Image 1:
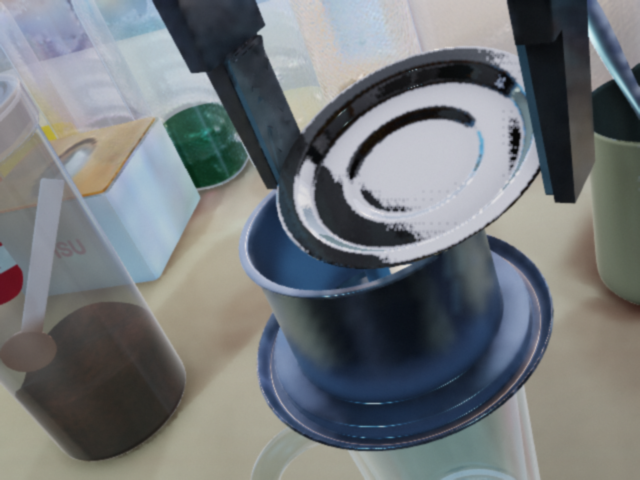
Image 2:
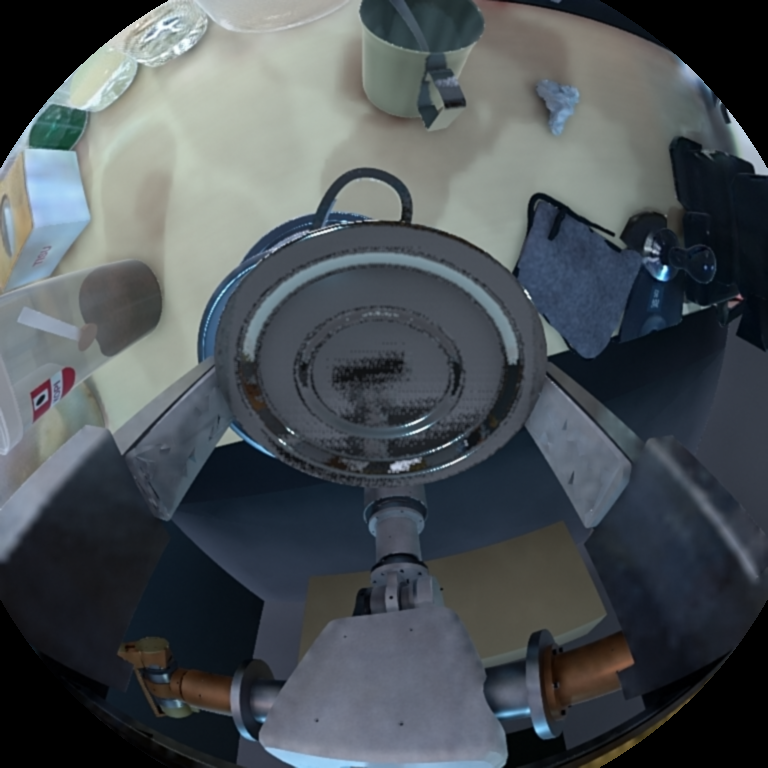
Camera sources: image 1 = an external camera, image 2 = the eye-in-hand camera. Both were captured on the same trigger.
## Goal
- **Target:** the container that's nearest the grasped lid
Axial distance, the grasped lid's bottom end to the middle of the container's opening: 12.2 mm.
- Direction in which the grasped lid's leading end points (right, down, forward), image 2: [0.01, -0.65, 0.76]
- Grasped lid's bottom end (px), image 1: x=415, y=166
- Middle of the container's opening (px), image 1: x=354, y=209
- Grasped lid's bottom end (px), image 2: x=380, y=379
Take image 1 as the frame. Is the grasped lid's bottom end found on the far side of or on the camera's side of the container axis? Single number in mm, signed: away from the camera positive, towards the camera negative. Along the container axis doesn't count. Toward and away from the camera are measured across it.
-8.8
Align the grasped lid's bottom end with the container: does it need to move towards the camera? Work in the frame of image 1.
No
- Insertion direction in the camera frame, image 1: [0.32, 0.76, 0.56]
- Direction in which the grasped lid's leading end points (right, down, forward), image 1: [0.44, 0.59, 0.67]
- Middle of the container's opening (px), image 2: x=306, y=373
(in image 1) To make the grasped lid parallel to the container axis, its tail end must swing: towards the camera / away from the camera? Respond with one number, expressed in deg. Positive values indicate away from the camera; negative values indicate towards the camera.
10
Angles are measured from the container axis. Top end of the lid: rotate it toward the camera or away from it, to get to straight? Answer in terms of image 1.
Away
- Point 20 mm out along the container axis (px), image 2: x=287, y=412
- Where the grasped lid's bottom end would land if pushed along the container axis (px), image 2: x=379, y=359
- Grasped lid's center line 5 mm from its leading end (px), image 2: x=379, y=393
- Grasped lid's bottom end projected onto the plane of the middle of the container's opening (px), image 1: x=426, y=204
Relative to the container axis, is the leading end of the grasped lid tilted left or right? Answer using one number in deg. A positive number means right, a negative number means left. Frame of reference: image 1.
9
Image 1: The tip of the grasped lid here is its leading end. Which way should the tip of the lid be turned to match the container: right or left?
Left
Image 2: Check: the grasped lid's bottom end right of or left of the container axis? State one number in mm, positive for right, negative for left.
18.5
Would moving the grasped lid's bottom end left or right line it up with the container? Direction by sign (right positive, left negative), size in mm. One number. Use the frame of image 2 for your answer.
-18.5
